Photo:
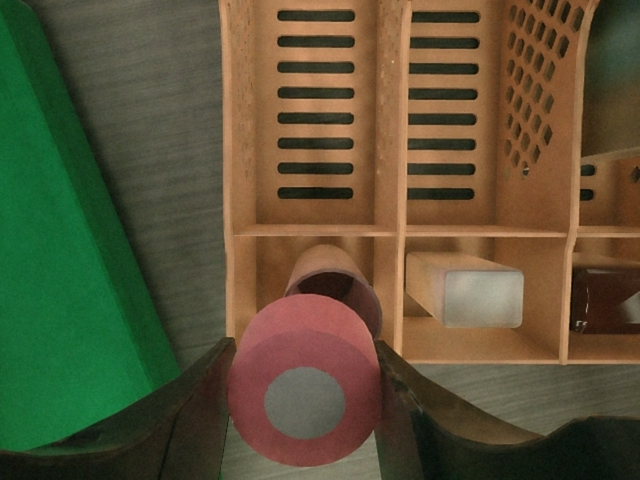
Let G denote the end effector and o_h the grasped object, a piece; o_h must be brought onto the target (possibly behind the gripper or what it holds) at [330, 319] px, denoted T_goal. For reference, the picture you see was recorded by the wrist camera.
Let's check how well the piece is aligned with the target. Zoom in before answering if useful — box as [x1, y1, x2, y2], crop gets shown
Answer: [170, 230, 420, 480]
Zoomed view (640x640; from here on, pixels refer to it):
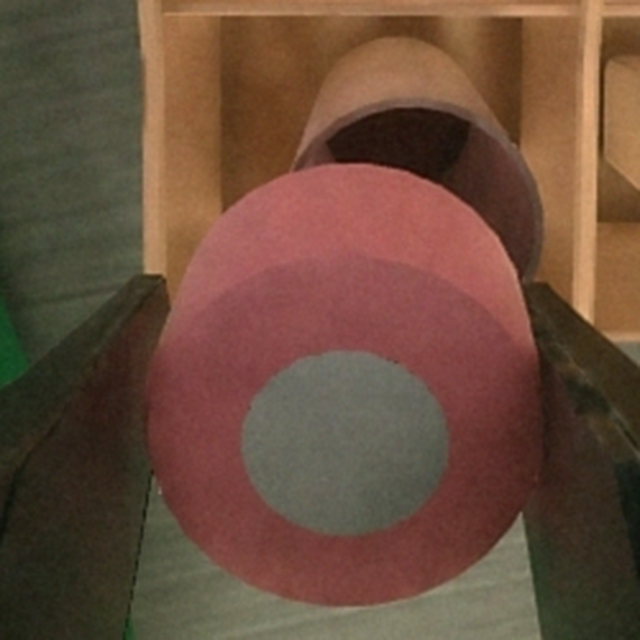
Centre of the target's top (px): (411, 229)
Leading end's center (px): (351, 328)
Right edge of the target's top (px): (545, 224)
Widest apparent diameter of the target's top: 269 px
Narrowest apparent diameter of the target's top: 260 px
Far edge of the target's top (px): (415, 360)
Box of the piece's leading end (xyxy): [177, 164, 524, 480]
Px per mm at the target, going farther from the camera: 6.4
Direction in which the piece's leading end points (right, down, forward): [-0.01, -0.22, 0.98]
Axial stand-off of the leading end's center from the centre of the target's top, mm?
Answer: Unclear from nearly end-on: about 28 to 46 mm. A look from the side would help.
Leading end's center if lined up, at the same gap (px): (419, 291)
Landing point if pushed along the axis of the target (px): (354, 260)
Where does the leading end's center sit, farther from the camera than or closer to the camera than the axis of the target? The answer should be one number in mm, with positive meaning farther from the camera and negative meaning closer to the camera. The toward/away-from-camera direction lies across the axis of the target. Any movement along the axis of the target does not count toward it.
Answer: 5
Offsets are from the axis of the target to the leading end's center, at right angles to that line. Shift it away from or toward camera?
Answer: Toward
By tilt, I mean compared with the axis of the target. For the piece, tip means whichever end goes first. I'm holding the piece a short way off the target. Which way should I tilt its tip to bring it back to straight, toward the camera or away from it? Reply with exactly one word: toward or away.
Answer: away
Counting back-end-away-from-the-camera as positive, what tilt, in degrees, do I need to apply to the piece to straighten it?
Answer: -9 degrees
